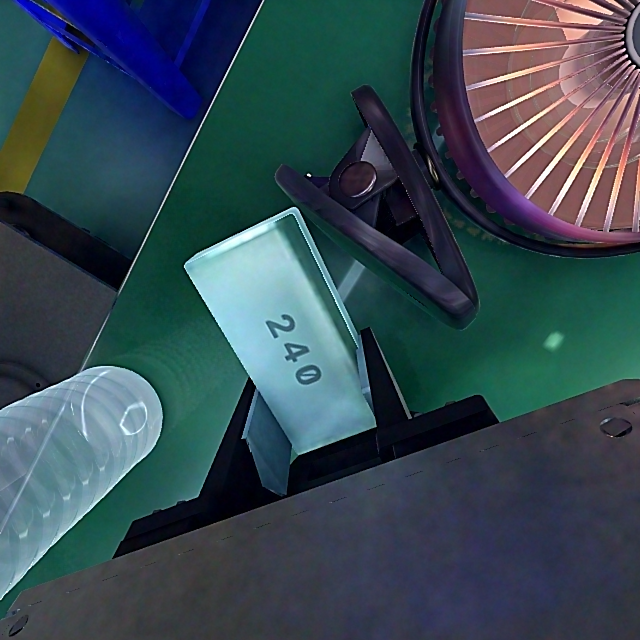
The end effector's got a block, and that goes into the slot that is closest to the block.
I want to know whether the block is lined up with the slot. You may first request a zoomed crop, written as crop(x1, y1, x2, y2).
crop(180, 140, 530, 490)
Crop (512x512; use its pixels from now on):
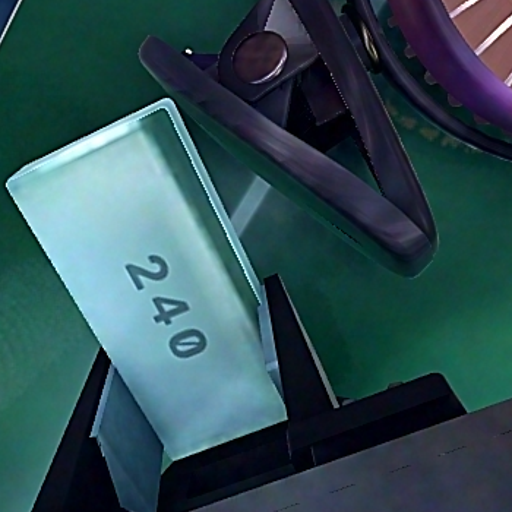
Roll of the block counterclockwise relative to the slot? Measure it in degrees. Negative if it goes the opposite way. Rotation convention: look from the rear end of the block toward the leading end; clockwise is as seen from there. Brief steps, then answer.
Across its leading end, its midline runs from (173, 446) to (309, 396)
Matched to the slot, that would run from (173, 447) to (309, 395)
So it's rolled about 1° clockwise
So: -1
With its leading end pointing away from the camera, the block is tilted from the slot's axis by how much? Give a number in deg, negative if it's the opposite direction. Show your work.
If it were straight, the block would be seen about 68° from end-on
It's seen about 56° from end-on
Its rear end leans 68 - 56 = 12° closer to the camera, so its leading end points farther from the camera
So: 12
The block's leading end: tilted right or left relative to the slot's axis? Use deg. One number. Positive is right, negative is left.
4
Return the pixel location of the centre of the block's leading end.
(240, 422)
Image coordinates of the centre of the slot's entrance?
(258, 460)
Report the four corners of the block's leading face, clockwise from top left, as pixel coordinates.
(175, 430), (306, 380), (314, 413), (171, 465)
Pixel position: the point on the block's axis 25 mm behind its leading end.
(203, 353)
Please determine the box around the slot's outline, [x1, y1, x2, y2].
[185, 421, 334, 500]
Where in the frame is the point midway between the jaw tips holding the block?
(209, 355)
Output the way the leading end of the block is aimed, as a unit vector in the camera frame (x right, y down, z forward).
[0.42, 0.84, 0.34]
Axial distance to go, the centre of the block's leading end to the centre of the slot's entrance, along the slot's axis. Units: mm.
11.4 mm
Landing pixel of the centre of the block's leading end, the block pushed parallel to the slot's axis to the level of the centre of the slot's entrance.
(255, 456)
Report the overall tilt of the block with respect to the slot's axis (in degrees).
13
